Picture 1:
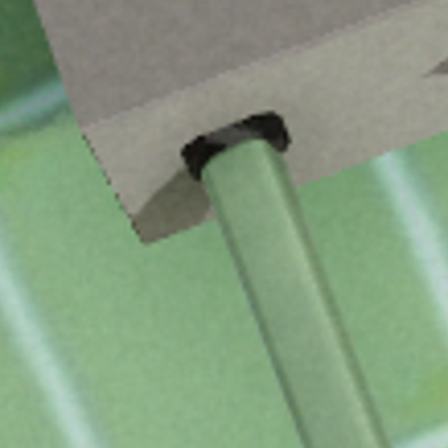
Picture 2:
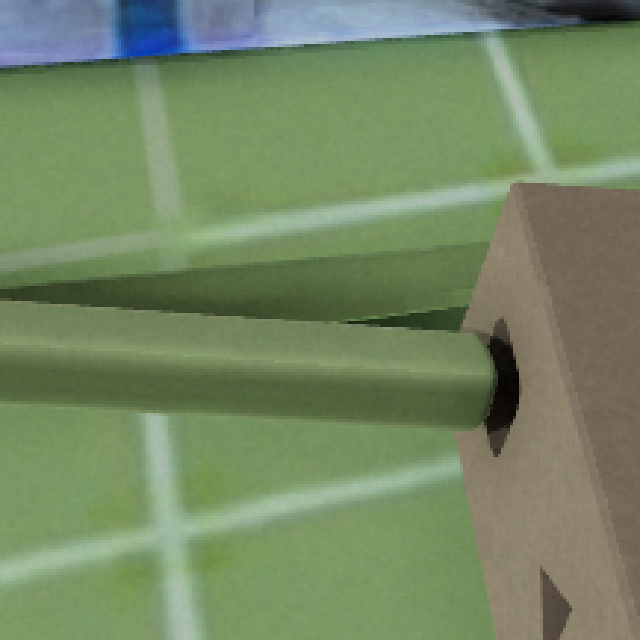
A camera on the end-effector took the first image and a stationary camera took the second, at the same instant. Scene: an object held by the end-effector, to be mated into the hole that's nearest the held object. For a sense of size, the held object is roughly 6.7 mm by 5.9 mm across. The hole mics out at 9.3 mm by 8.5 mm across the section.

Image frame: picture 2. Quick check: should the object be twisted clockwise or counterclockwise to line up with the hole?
clockwise
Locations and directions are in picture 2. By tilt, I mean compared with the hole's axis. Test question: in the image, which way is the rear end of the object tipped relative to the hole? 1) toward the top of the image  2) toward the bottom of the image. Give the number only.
1
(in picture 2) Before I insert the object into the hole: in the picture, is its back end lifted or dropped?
Lifted
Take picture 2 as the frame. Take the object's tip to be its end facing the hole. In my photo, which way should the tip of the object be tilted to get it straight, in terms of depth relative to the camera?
Toward the camera
